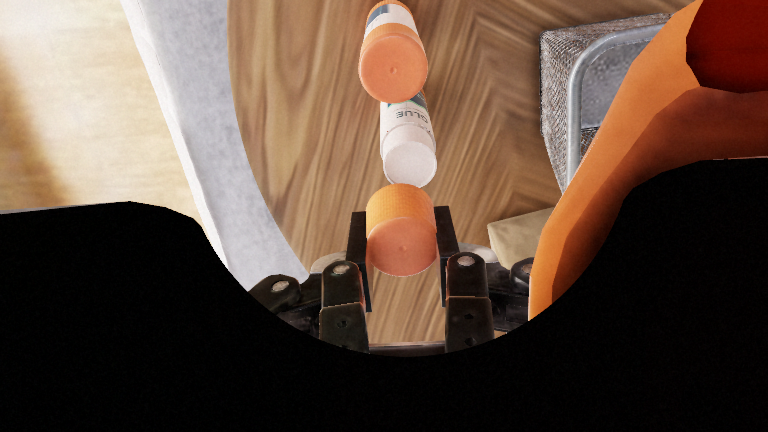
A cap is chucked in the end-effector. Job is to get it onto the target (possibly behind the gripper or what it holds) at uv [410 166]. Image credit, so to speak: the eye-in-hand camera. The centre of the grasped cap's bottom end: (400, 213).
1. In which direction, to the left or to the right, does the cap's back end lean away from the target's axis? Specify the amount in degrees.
0 degrees

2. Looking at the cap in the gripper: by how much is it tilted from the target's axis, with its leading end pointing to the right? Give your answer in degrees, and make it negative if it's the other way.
0

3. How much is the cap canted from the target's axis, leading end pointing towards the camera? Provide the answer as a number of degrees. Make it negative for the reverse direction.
1

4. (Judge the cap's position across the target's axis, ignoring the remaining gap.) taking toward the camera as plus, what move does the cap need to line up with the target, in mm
+7.0 mm

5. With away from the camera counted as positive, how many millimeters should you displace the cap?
-7.0 mm

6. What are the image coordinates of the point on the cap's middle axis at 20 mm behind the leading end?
(402, 241)

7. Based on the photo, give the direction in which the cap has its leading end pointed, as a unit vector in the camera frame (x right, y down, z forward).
[-0.01, -0.52, 0.85]

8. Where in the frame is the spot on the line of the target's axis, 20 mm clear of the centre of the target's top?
(412, 187)

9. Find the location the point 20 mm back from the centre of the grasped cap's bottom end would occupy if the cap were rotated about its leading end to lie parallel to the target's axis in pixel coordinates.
(401, 241)

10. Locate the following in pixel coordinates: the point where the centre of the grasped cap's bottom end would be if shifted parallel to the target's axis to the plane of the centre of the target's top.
(398, 181)

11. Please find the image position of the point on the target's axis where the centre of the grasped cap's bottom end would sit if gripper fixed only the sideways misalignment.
(413, 196)
